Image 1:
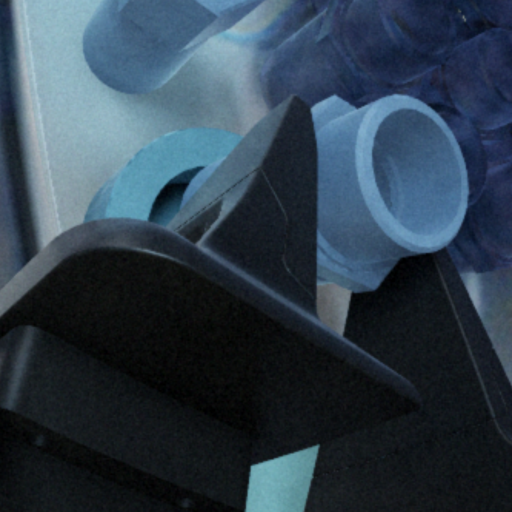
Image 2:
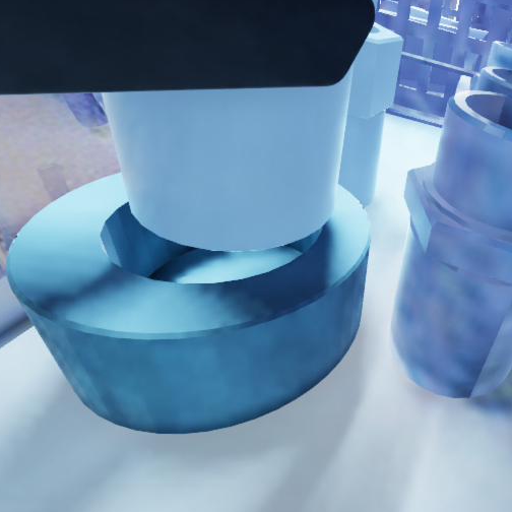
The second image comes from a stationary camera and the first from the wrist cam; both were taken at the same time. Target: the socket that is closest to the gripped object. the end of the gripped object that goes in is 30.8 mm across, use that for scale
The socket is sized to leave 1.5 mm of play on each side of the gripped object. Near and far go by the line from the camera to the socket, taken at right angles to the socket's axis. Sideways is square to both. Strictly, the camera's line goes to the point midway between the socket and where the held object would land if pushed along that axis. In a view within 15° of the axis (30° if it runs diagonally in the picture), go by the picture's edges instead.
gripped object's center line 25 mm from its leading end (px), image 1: (305, 206)
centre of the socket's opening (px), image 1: (216, 237)
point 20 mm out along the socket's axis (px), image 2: (211, 116)
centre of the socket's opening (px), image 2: (226, 219)
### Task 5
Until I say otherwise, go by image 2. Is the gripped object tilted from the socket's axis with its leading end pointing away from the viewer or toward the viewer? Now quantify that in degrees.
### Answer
4° away
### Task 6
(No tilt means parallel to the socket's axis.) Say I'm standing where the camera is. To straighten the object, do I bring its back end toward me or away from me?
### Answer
Away
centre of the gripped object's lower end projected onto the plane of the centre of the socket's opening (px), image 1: (228, 230)
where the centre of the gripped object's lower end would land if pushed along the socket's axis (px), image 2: (247, 221)
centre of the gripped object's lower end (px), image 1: (239, 226)
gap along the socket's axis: 5 mm
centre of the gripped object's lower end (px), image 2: (244, 197)
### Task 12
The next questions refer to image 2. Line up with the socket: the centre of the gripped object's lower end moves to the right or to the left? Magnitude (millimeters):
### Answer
3 mm left
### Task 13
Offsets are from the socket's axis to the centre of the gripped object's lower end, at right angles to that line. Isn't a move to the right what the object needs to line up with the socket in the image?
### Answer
No
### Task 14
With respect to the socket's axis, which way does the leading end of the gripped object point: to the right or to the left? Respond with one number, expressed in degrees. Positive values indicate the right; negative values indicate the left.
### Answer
-3
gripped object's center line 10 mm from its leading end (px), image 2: (243, 148)
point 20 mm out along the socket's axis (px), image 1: (257, 222)
